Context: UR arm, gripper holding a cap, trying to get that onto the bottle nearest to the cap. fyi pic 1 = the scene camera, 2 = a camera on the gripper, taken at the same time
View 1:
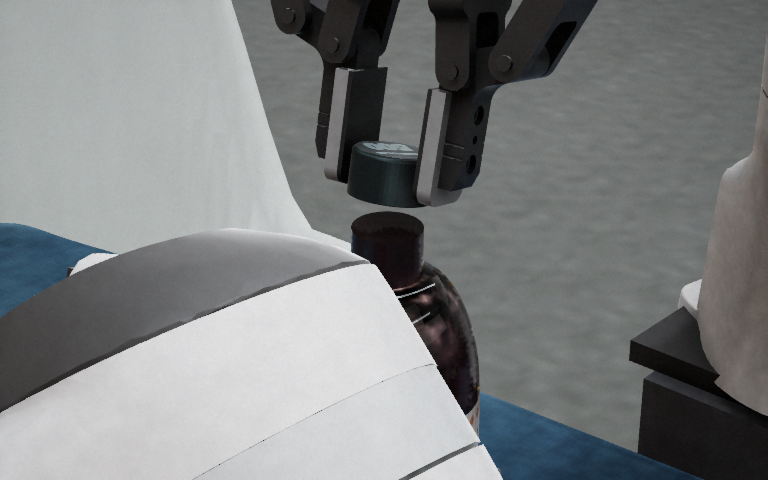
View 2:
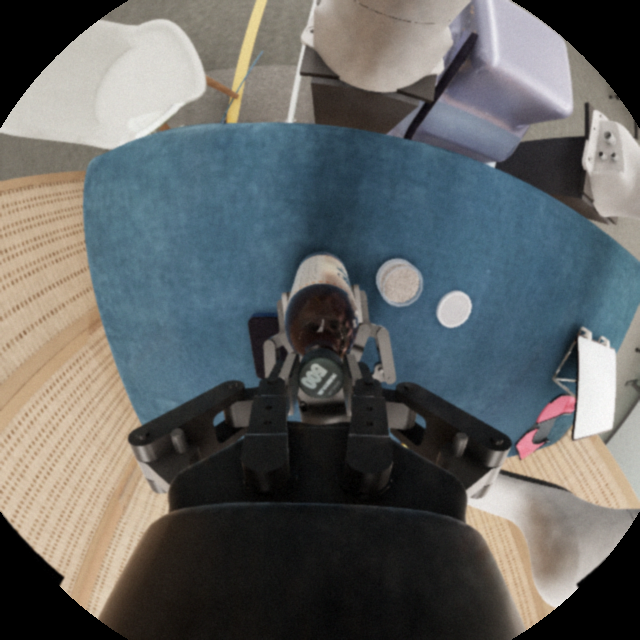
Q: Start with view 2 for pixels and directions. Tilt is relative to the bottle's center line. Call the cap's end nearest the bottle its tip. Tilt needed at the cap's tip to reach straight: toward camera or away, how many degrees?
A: Toward, 14°
